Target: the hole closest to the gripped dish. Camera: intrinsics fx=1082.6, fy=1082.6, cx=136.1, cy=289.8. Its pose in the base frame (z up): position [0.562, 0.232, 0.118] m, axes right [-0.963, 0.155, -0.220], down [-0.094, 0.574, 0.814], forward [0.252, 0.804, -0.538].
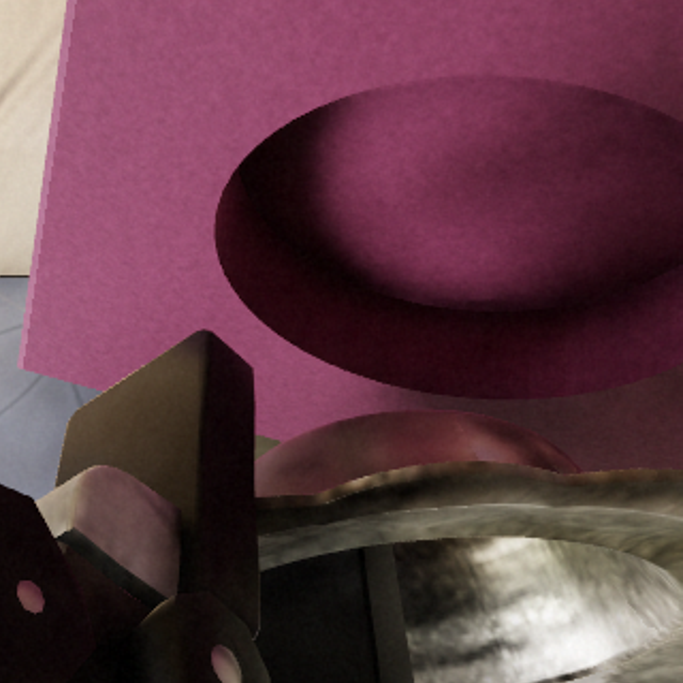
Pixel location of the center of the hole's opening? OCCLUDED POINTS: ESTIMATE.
(472, 267)
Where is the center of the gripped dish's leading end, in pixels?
(391, 473)
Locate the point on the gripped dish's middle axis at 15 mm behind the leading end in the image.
(408, 581)
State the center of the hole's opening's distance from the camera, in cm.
13.3 cm
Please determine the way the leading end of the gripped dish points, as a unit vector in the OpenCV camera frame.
[-0.01, -0.81, 0.58]
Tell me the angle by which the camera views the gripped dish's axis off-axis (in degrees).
65°
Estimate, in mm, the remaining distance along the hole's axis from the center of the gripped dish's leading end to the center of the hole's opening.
12.6 mm
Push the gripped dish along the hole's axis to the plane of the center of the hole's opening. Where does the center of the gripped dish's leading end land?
(399, 393)
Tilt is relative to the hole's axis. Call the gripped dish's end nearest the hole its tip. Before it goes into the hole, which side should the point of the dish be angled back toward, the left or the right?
It should be angled back toward the right.
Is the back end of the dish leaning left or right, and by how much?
Right, 13°
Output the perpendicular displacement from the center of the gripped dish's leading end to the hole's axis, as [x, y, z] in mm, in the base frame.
[-7.1, -31.3, 0.0]
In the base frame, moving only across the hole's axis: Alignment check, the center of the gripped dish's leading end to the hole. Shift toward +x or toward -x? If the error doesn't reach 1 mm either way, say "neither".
-x
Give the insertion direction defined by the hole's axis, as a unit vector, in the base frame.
[0.00, 0.00, -1.00]
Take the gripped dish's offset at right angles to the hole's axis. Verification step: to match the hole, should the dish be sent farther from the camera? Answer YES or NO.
NO
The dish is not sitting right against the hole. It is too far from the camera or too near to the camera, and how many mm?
Too far from the camera, by 31.2 mm.
